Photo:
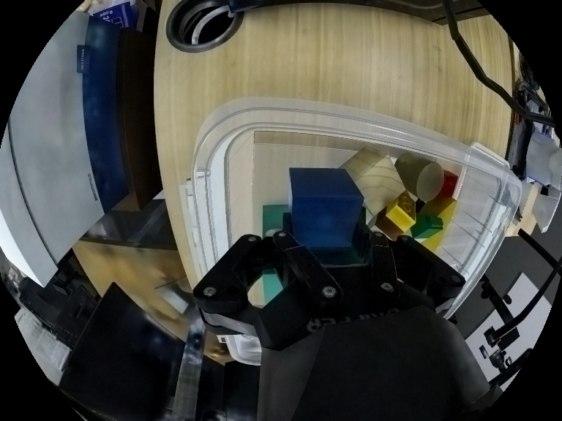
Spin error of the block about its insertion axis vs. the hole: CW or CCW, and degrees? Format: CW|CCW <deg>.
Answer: CW 3.8
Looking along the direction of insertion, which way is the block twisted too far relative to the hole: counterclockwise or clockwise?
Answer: clockwise
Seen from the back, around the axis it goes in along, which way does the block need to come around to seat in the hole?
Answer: Counterclockwise
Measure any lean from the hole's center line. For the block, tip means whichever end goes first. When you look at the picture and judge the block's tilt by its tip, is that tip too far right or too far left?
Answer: The tip is too far left.
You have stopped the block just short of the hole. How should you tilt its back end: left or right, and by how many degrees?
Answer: Left, 1.6°
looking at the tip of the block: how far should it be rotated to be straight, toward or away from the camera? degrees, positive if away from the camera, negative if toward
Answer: -8.1°
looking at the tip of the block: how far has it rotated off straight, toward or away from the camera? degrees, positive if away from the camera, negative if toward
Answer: +8.1°
